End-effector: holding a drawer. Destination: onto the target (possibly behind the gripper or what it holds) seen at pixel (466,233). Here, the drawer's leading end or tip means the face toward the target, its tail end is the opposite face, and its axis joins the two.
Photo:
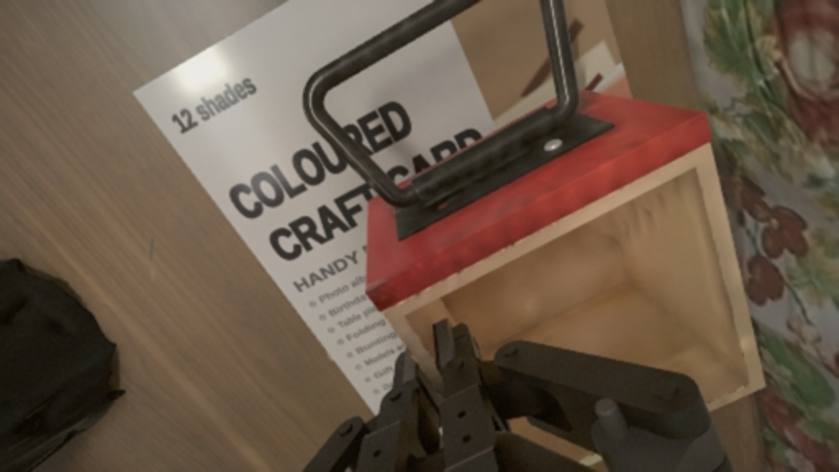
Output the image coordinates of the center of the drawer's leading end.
x=514, y=242

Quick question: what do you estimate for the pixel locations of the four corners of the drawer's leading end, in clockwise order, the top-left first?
x=366, y=200, x=574, y=86, x=640, y=277, x=468, y=362

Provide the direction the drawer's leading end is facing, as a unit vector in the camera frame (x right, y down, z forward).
[-0.10, -0.40, 0.91]

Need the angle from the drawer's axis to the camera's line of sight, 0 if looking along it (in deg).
30°

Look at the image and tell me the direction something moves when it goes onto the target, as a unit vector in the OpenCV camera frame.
[-0.10, -0.37, 0.92]

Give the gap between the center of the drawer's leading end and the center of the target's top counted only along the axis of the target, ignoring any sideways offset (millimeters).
7 mm

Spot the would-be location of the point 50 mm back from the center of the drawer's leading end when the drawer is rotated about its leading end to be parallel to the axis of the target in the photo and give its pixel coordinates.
x=548, y=285

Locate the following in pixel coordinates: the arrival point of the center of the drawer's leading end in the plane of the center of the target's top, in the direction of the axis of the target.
x=510, y=237

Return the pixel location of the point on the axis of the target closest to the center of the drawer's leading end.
x=469, y=238

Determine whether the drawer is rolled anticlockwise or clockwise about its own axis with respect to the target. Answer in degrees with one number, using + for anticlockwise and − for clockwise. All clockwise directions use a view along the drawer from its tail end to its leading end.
1

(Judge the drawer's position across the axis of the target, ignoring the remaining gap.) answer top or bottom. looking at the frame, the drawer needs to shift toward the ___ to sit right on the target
top

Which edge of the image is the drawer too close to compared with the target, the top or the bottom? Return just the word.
bottom

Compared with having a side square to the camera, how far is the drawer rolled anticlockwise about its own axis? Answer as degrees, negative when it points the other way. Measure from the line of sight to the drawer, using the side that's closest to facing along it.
-9
